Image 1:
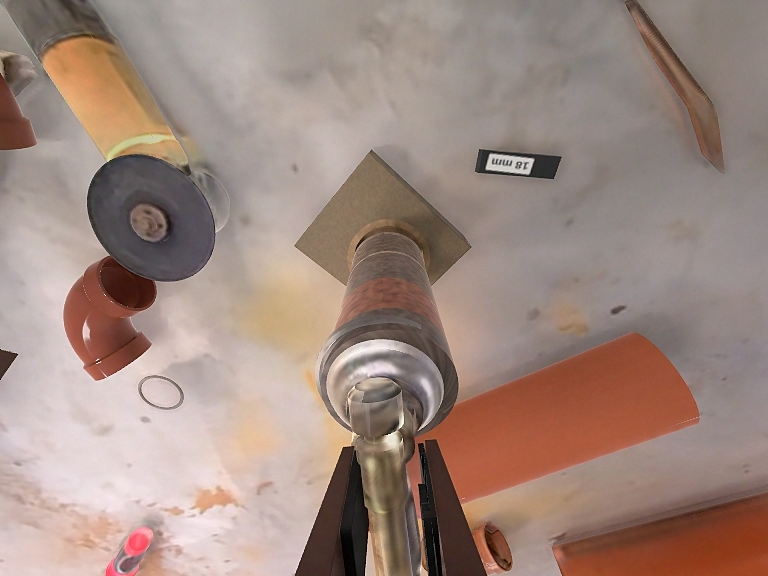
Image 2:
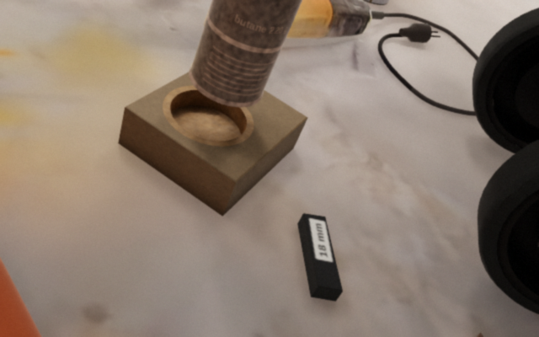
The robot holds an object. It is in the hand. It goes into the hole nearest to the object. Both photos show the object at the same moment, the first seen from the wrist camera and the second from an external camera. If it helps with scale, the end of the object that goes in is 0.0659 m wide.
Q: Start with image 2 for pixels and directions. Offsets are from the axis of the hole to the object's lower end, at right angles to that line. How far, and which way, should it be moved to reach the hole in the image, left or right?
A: 5.7 mm left
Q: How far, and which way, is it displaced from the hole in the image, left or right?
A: 5.7 mm right
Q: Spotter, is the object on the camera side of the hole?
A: No
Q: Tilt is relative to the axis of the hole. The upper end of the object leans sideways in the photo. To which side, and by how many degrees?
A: Right, 2.0°
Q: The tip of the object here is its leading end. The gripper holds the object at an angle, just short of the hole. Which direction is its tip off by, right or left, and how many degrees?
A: Left, 2.0 degrees
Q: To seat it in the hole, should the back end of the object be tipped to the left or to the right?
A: left
